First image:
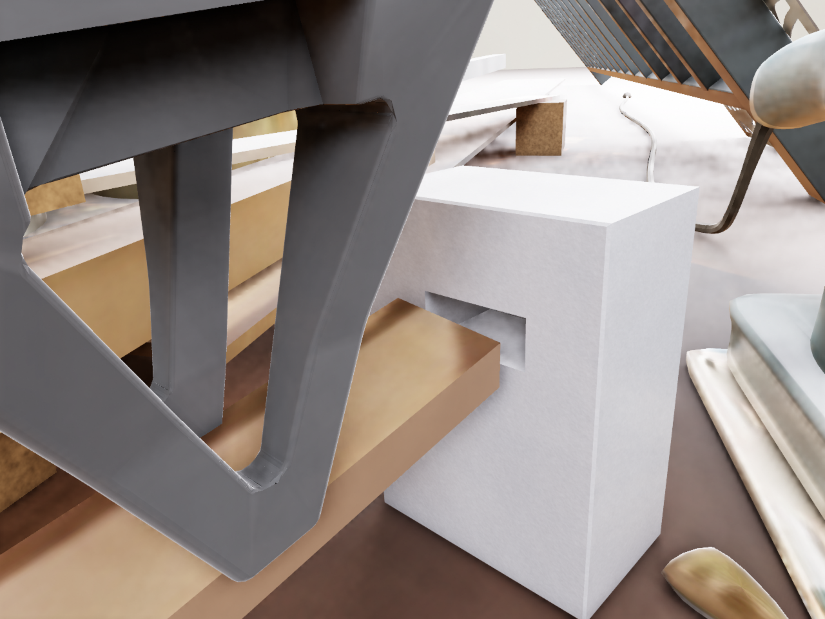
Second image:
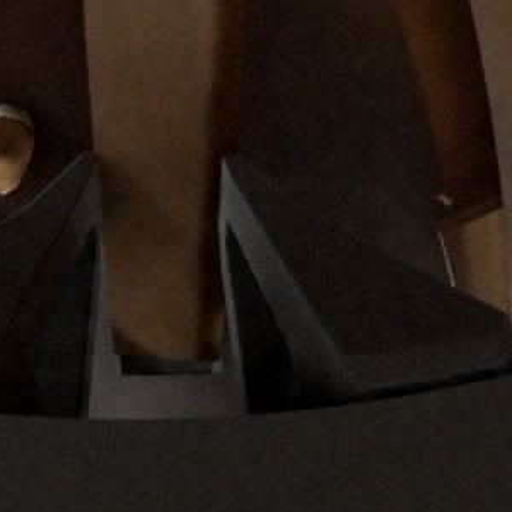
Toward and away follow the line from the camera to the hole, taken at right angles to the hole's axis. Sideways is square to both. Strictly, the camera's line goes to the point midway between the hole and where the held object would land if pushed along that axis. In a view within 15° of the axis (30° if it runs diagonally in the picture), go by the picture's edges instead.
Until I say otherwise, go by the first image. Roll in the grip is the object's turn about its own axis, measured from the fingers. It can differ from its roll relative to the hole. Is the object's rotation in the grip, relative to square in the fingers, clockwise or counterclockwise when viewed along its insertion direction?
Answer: Clockwise
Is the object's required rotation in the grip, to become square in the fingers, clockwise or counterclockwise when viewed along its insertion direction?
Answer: Counterclockwise
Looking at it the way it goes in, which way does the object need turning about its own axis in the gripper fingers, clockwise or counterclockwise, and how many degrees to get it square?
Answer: 7° counterclockwise
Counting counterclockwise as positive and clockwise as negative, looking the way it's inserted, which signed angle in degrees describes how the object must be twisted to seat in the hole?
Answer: 8°
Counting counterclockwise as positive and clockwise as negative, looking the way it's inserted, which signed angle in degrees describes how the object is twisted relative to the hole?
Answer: -8°
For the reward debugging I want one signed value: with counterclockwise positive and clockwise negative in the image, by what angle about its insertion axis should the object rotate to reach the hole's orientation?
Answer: 8°
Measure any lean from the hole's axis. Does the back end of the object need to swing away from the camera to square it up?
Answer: No
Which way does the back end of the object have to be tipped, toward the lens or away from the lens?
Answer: Toward the lens
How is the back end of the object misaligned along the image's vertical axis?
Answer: Tilted down
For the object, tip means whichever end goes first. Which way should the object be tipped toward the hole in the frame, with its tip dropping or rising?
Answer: dropping
